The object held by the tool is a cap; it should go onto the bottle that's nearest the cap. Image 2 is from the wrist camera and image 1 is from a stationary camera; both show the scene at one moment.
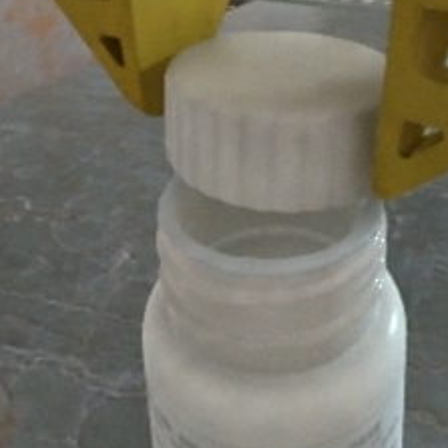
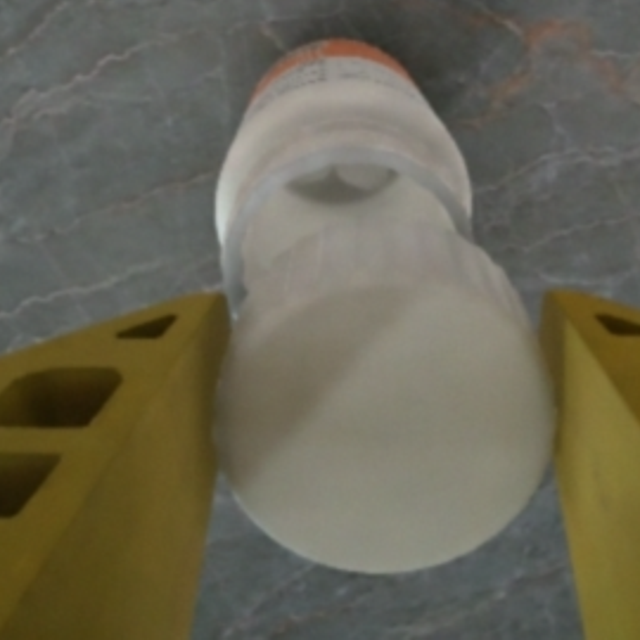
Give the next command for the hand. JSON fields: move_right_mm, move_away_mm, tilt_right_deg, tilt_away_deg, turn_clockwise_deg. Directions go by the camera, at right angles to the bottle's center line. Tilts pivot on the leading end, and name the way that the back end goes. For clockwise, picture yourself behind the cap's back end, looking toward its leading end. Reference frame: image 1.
{"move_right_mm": -2.3, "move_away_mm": -12.2, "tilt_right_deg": -3, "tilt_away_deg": 1, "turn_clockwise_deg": 0}
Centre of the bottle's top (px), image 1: (270, 193)
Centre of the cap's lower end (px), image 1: (282, 141)
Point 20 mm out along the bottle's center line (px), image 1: (267, 76)
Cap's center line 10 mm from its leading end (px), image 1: (284, 90)
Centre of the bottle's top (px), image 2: (351, 269)
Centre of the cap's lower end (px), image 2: (381, 356)
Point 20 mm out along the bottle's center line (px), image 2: (358, 354)
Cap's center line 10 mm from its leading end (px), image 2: (384, 404)
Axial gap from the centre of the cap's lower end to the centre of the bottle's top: 2.7 mm
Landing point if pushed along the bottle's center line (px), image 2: (380, 345)
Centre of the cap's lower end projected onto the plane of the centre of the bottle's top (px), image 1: (283, 155)
